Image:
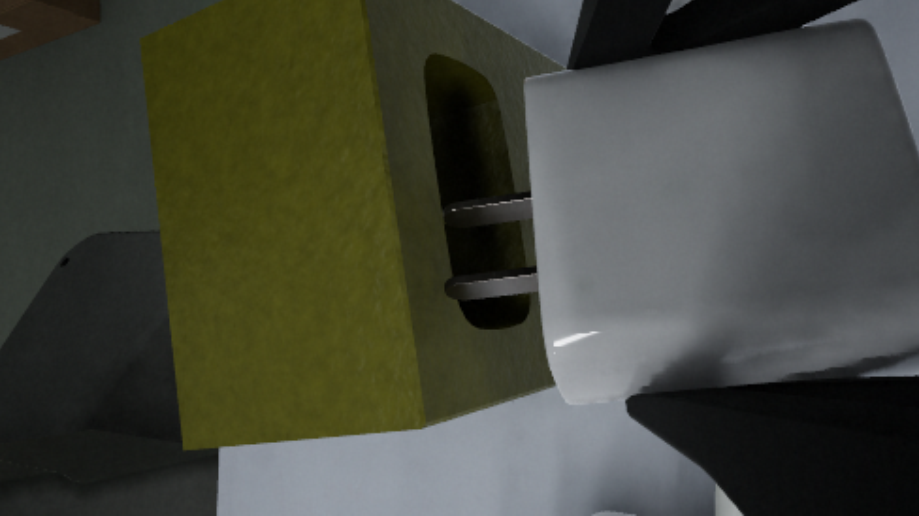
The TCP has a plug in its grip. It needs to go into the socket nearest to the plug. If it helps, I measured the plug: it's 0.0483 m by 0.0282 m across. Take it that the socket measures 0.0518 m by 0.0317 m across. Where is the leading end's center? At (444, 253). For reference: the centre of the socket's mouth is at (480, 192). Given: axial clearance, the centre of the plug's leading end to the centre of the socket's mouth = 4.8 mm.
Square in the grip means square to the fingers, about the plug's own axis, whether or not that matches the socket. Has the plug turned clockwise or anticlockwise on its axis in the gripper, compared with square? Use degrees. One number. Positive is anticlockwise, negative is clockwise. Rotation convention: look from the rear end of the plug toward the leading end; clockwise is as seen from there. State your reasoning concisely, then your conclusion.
Across its leading end, its midline runs from (444, 213) to (445, 294)
Square in the fingers, that would run from (440, 209) to (449, 297)
So it's rolled about 16° clockwise
Final answer: -16

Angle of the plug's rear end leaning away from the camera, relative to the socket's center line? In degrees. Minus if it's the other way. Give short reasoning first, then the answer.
If it were straight, the plug would be seen about 61° from end-on
It's seen about 77° from end-on
Its rear end leans 77 - 61 = 16° further from the camera, so its leading end points nearer to the camera
Final answer: 16

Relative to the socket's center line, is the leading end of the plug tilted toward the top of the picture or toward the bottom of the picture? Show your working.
Leading end at (444, 253)
50 mm back along its center line: (783, 206)
If it were straight, that would be at (782, 180)
The difference has a component of 31.1 px toward the bottom of the picture
At about 7.44 px/mm, that's 31.1 / 7.44 = 4.2 mm
Its rear end leans asin(4.2 / 50) = 5° that way, so its leading end points toward the top of the picture
Final answer: Up

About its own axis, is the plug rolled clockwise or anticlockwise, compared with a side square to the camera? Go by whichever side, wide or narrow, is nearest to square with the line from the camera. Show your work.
Across its leading end, its midline runs from (444, 213) to (445, 294)
Square to the camera, that would run from (438, 208) to (451, 298)
So it's rolled about 27° clockwise
Final answer: Clockwise

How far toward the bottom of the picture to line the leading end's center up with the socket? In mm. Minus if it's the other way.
-8.7

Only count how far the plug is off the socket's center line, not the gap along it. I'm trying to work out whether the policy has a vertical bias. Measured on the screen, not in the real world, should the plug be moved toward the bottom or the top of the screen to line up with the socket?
Top

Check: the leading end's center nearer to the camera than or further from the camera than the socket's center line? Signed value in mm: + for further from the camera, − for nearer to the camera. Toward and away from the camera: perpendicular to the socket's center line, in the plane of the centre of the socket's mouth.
-27.3

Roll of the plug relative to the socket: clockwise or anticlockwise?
Clockwise

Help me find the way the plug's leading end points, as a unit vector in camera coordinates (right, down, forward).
[-0.96, 0.13, 0.23]

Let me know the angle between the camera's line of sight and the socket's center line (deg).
64

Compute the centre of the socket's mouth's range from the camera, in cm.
15.2 cm

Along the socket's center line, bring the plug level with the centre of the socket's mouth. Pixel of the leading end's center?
(419, 258)

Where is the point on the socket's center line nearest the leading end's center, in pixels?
(503, 186)

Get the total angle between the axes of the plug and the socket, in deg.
17
